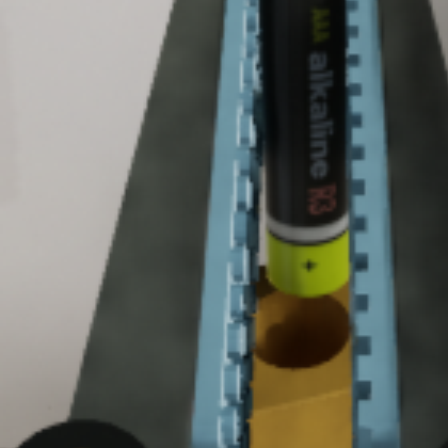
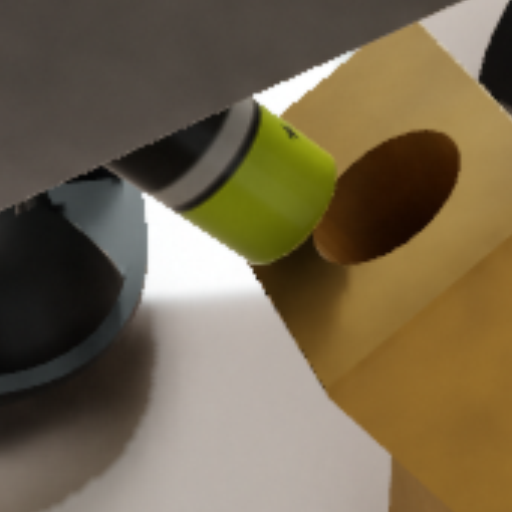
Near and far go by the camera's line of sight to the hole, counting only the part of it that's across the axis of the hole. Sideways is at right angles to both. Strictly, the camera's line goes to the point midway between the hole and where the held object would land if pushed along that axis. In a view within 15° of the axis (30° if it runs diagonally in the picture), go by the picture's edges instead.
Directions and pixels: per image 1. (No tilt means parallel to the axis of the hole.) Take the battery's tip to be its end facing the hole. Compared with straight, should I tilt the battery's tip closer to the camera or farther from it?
Farther from the camera.

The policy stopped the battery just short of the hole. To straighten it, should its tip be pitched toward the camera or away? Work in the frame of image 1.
Its tip should be pitched away from the camera.

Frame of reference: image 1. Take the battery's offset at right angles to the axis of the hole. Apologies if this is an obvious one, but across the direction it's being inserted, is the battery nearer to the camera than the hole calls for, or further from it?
further

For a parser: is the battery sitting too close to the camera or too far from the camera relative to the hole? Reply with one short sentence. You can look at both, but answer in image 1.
It is too far from the camera.

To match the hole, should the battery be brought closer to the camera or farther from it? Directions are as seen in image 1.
Closer

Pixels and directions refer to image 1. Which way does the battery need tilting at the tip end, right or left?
Right

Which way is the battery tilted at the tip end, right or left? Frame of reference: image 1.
Left

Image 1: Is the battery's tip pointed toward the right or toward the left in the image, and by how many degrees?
Toward the left, 2°

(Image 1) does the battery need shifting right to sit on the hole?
no
